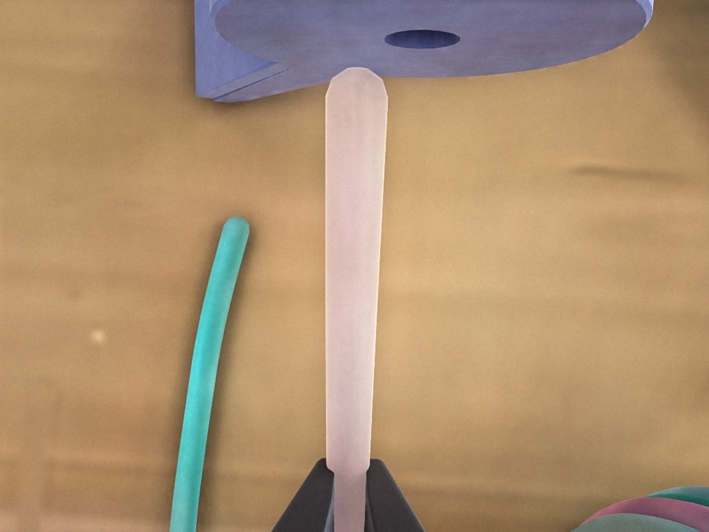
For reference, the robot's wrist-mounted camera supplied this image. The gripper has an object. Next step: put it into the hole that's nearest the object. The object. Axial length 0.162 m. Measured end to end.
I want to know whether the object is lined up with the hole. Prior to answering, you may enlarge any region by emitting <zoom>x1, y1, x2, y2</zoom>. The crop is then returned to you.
<zoom>160, 0, 490, 330</zoom>
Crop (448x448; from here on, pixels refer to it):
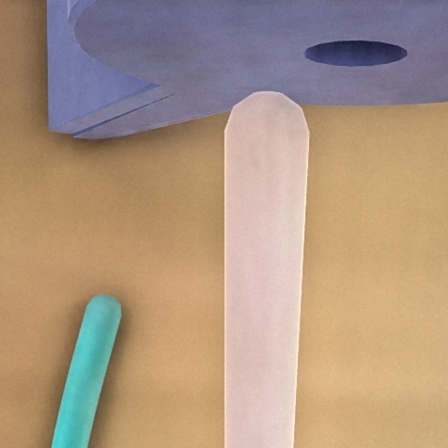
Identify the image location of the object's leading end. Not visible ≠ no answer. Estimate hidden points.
[267, 93]
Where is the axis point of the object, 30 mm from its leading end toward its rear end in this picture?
[262, 383]
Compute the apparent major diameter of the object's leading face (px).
72 px
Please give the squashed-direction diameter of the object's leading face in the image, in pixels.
15 px
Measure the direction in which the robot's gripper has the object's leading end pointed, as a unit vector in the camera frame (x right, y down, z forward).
[0.02, -0.87, -0.50]
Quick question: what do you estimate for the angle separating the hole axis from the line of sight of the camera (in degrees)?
76°
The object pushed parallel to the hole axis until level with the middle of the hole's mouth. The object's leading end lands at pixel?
[268, 38]
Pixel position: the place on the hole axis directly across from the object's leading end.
[353, 105]
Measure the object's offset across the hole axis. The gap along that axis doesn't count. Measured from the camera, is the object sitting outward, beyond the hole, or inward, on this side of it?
Inward
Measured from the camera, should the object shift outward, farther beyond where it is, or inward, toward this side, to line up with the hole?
Outward
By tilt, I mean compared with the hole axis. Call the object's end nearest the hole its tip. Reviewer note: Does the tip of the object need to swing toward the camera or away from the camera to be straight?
The tip needs to swing 22° away from the camera.
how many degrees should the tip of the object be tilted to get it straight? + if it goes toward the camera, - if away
-22°
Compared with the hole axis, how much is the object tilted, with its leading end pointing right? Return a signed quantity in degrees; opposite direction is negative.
1
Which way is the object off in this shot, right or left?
It's off to the left.
